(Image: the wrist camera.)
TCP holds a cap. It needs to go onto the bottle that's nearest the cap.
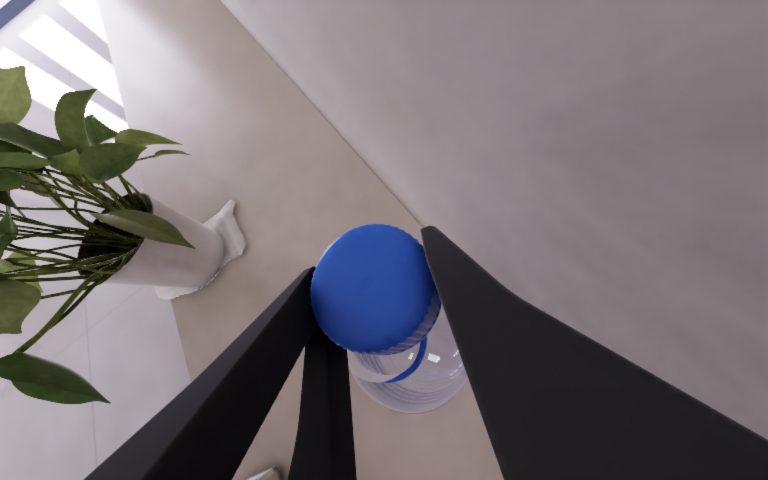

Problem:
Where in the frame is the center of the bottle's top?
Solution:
[375, 337]
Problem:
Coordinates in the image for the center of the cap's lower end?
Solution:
[384, 292]
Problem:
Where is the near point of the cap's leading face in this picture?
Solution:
[442, 300]
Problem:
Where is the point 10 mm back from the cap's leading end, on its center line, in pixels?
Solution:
[371, 284]
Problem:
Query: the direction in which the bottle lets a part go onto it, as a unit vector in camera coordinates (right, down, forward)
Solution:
[0.27, 0.33, 0.90]
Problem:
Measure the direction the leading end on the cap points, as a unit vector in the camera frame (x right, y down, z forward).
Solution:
[0.30, 0.37, 0.88]
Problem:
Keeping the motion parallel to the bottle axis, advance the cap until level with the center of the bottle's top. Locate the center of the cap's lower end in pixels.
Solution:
[400, 300]
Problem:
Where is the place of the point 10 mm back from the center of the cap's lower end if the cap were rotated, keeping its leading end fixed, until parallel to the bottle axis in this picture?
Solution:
[372, 286]
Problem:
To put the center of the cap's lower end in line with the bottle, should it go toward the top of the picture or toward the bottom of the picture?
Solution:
down
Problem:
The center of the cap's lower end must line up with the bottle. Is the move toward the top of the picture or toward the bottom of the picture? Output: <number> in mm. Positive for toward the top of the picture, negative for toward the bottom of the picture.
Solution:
-12.6
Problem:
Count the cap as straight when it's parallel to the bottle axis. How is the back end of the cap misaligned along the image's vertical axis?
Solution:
Tilted up
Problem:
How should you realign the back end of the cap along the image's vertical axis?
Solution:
Tilt it down
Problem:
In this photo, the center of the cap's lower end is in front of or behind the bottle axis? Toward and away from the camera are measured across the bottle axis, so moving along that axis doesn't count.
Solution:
in front
